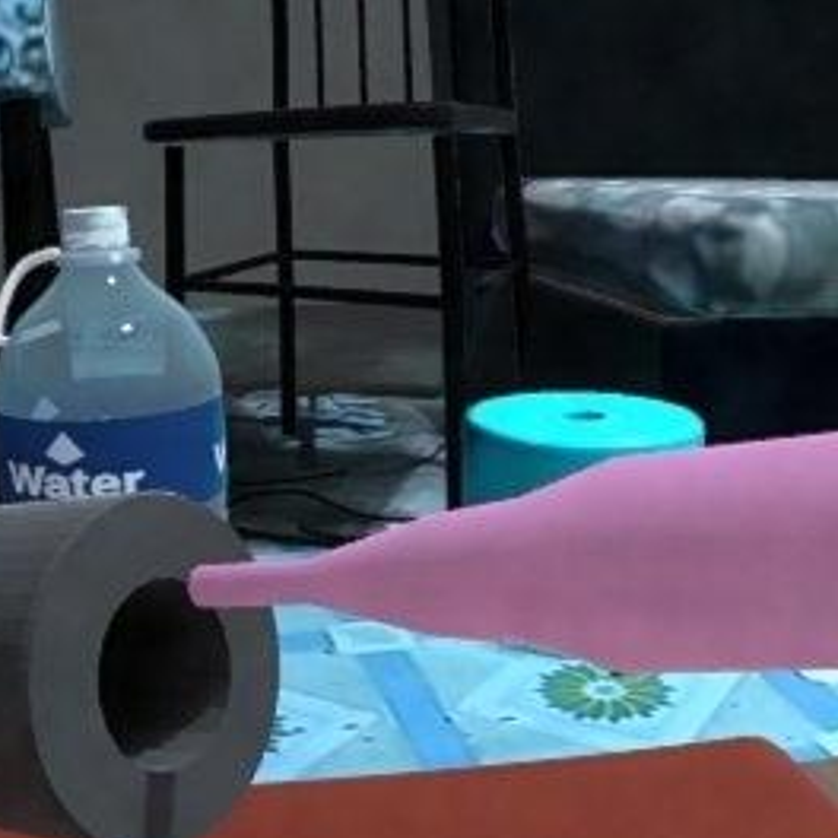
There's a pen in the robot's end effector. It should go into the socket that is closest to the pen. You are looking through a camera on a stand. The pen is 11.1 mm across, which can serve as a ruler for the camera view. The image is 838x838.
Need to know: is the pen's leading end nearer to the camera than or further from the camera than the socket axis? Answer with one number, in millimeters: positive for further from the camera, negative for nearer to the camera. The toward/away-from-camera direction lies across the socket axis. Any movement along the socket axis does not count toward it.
0.8
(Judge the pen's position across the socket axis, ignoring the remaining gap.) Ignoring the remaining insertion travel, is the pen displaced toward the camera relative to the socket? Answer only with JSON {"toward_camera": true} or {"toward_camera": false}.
{"toward_camera": false}
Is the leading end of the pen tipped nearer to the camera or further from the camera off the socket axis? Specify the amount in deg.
0°
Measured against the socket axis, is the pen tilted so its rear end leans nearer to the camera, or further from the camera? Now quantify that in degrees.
0°
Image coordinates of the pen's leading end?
[202, 586]
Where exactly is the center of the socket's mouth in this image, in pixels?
[167, 675]
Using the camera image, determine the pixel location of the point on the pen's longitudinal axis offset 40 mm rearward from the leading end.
[809, 551]
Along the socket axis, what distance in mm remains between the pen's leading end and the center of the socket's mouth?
2.3 mm
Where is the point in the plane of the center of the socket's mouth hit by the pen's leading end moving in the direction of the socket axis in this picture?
[177, 587]
